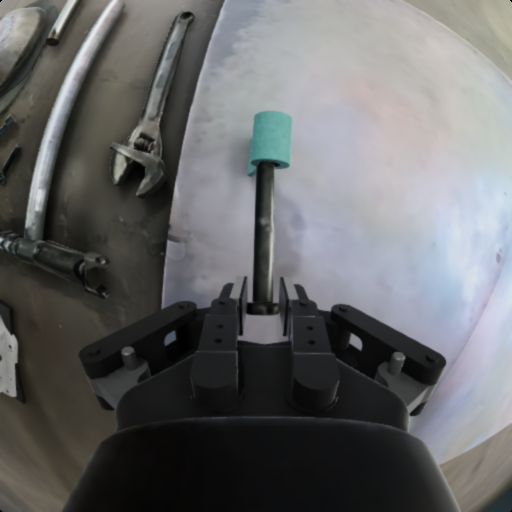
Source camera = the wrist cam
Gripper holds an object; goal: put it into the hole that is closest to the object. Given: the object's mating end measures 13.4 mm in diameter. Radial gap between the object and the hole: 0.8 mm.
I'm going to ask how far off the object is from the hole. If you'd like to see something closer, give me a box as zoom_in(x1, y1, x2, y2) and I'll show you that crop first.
zoom_in(220, 140, 320, 240)
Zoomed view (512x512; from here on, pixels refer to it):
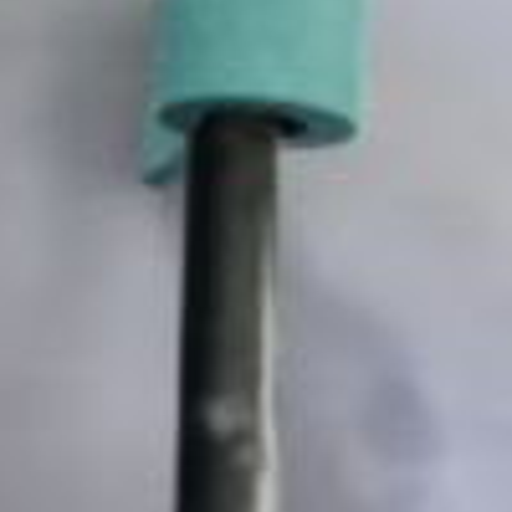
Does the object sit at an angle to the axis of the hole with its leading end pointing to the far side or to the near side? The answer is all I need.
Far side
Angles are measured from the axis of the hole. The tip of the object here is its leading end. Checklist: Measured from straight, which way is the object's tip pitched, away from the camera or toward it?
The tip is pitched 16.1° away from the camera.
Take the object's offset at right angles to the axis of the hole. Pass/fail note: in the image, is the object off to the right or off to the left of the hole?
Off to the left
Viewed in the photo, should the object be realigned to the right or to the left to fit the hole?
Right
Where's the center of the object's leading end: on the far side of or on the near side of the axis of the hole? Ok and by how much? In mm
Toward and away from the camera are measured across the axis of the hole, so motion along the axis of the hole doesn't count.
Can't tell exactly from this view: probably between 12 mm to the near side and 1 mm to the far side. I'd look again from closer, or from another side.
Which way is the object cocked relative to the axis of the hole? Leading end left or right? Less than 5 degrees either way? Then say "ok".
ok
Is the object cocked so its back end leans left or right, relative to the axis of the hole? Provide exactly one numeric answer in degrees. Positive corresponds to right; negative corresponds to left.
3.2
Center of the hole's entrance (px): (256, 125)
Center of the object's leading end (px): (232, 129)
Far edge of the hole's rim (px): (255, 137)
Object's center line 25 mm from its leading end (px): (230, 286)
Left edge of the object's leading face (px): (185, 128)
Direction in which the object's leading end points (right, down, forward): [0.02, -0.99, 0.16]
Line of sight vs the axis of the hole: 75.6 degrees
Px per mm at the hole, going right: 6.8
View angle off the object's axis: 59.8 degrees
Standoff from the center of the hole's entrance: 2 mm
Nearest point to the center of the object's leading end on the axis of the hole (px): (255, 137)
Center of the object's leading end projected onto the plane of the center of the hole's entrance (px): (232, 117)
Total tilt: 16.4 degrees
